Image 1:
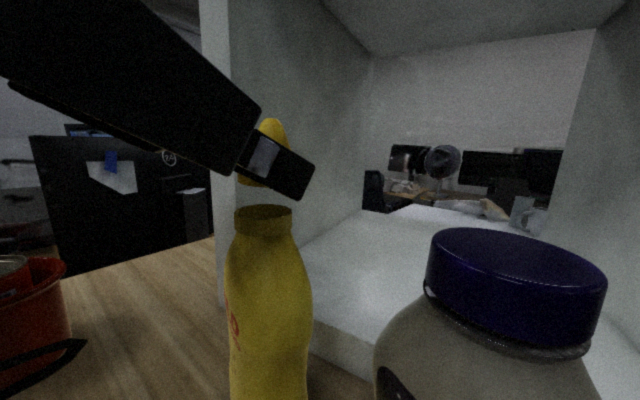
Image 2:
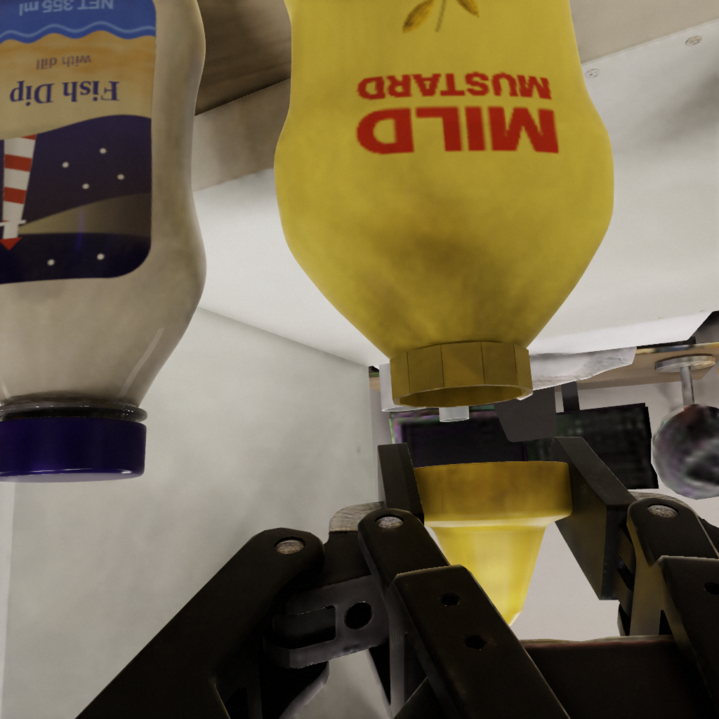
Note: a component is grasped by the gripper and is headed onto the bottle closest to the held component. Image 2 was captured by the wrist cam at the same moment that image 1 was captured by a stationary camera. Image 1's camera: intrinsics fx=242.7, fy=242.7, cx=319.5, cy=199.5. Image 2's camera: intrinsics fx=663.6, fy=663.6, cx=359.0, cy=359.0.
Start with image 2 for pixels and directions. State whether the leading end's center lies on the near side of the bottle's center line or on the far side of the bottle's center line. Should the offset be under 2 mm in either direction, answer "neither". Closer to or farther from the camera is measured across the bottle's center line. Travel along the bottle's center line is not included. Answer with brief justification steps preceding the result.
Image 2: leading end at [484, 467], bottle at [461, 397]
Image 1: leading end at [271, 181], bottle at [263, 210]
Let g be the gap along the axis, d the offset away from image 2's camera, and s the offset to the right in image 2
s ≈ 3.9 mm
In image 2 it looks 17.0 mm out along the axis: 0.99 g + 0.15 d = 17.0
In image 1 it looks 4.8 mm across the axis (right is positive): 0.86 d - 0.51 s = 4.8
Solving: g = 16.0 mm, d = 7.9 mm
So: far side
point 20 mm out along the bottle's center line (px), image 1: [263, 176]
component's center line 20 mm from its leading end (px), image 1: [271, 146]
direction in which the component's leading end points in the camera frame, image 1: [-0.05, 0.97, 0.25]
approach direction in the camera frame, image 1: [-0.04, 0.97, 0.23]
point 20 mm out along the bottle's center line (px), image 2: [468, 484]
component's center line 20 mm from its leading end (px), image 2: [490, 554]
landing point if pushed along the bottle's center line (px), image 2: [478, 401]
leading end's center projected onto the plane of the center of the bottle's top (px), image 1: [272, 207]
